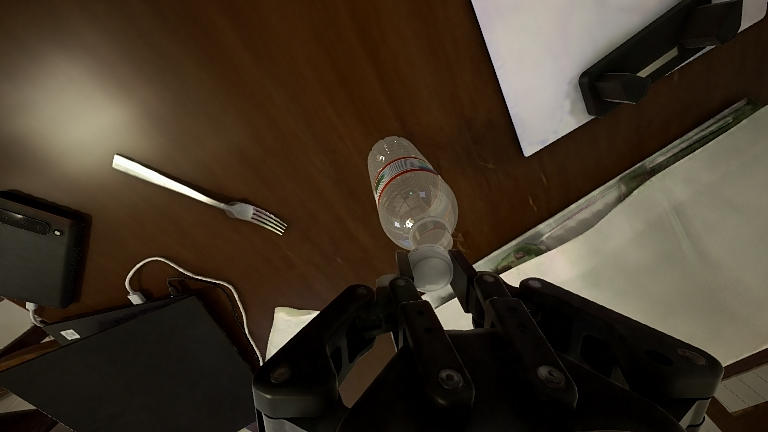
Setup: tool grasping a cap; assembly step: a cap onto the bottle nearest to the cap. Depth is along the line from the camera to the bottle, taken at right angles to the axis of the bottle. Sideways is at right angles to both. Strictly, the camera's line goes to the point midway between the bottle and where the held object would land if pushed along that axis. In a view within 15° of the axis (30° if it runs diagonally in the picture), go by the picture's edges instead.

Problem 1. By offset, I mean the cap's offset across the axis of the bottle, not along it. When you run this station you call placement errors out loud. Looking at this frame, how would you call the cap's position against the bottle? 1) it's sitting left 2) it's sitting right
1

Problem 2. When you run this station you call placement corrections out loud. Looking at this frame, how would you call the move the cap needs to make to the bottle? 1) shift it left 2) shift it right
2

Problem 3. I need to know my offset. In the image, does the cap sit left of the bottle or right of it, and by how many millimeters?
Left of it, 9.2 mm

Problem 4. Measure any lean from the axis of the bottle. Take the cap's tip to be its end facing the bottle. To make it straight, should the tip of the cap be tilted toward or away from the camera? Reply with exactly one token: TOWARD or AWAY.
TOWARD

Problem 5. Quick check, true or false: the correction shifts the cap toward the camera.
True

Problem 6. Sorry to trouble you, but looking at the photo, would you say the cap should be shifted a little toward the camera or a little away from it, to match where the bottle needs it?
toward
